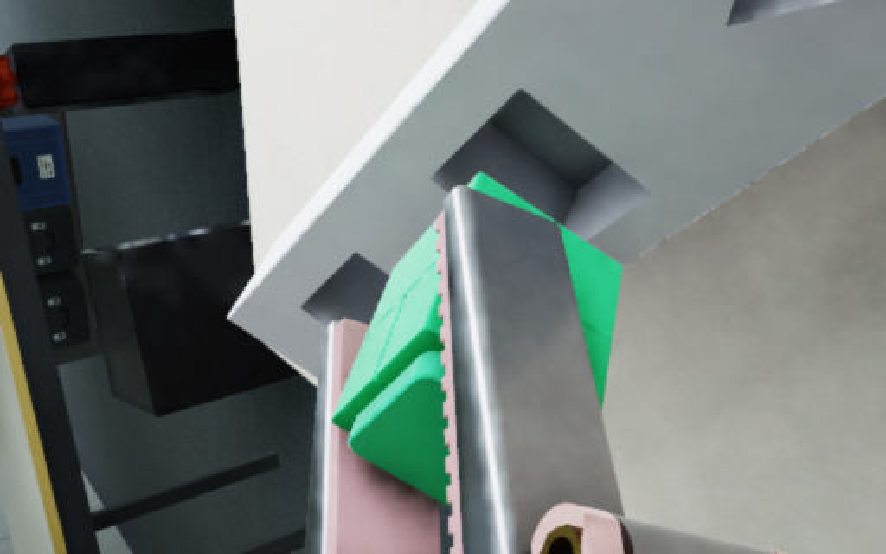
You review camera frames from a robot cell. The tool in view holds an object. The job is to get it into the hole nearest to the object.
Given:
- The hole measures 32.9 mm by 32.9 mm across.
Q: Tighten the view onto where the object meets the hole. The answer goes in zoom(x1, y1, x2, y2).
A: zoom(310, 40, 710, 440)
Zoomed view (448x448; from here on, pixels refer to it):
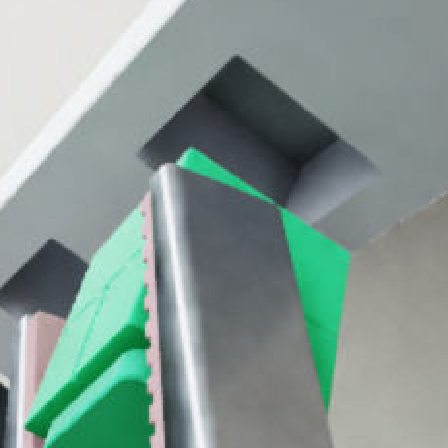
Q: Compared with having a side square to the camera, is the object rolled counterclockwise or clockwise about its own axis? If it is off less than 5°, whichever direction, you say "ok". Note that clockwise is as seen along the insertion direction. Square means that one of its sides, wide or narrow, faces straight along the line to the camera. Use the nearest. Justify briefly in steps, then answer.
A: Across its leading end, its midline runs from (138, 205) to (292, 304)
Square to the camera, that would run from (126, 230) to (309, 281)
So it's rolled about 23° clockwise
Answer: clockwise
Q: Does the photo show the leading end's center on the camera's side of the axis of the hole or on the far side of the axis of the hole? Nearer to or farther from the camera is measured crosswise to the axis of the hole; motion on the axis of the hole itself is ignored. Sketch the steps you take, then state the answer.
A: Leading end at (217, 255), hole at (253, 163)
Gap along the axis ≈ 21.4 mm
Pushed straight in, it lands at (250, 173)
Its miss has a component of 10.2 px away from the camera
Scale that way ≈ 4.07 px/mm
Offset = 10.2 / 4.07 = 2.5 mm
Answer: far side
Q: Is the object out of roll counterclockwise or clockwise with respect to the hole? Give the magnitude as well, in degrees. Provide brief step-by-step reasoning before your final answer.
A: Across its leading end, its midline runs from (138, 205) to (292, 304)
Matched to the hole, that would run from (140, 202) to (289, 306)
So it's rolled about 3° counterclockwise
Answer: 3° counterclockwise
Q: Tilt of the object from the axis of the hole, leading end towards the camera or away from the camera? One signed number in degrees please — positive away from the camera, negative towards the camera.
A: 6
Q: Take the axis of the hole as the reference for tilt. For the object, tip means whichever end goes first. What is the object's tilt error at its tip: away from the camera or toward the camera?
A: The tip is off by 6° away from the camera.
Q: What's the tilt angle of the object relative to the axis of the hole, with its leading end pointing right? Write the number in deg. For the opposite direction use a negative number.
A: -4
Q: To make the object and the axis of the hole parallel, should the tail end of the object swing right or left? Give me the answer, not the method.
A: left
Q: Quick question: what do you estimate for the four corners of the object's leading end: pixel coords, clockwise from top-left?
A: (191, 145), (352, 254), (239, 349), (92, 257)
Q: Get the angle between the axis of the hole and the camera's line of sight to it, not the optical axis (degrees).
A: 43
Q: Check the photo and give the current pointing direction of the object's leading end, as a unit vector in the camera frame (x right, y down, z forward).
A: [0.23, -0.67, 0.71]
